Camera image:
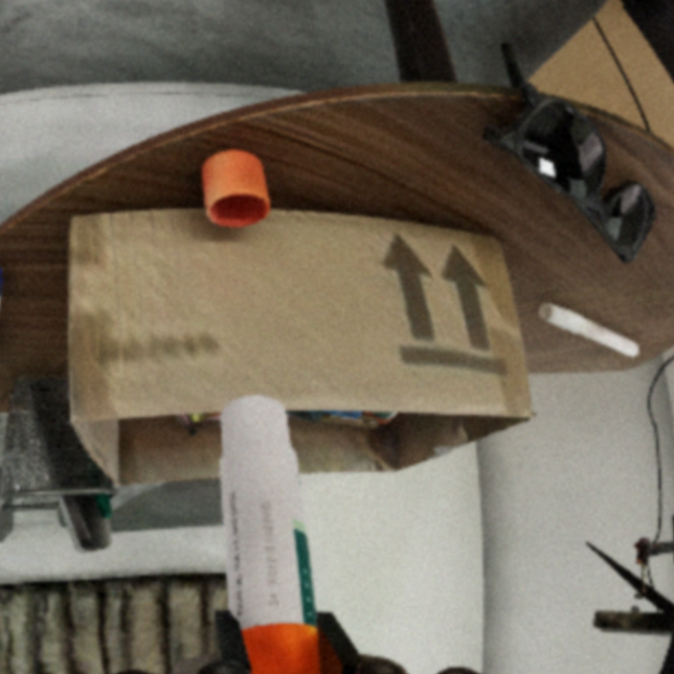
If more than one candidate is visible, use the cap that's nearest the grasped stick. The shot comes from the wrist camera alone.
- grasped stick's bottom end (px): [253, 415]
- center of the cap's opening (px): [238, 210]
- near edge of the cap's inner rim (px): [236, 194]
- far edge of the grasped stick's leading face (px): [255, 434]
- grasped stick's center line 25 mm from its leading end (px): [259, 475]
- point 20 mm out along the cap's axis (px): [243, 249]
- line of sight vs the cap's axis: 55°
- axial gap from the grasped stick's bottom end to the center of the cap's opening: 92.4 mm
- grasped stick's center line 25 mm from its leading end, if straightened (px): [259, 484]
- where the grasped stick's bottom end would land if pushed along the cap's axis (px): [228, 206]
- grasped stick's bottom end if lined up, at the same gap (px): [263, 417]

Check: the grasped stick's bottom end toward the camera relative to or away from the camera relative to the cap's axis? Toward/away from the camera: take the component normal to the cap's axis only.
toward

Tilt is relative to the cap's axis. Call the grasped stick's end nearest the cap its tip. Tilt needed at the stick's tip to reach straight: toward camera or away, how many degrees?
Toward, 22°

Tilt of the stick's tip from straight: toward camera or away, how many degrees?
Away, 22°
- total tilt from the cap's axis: 22°
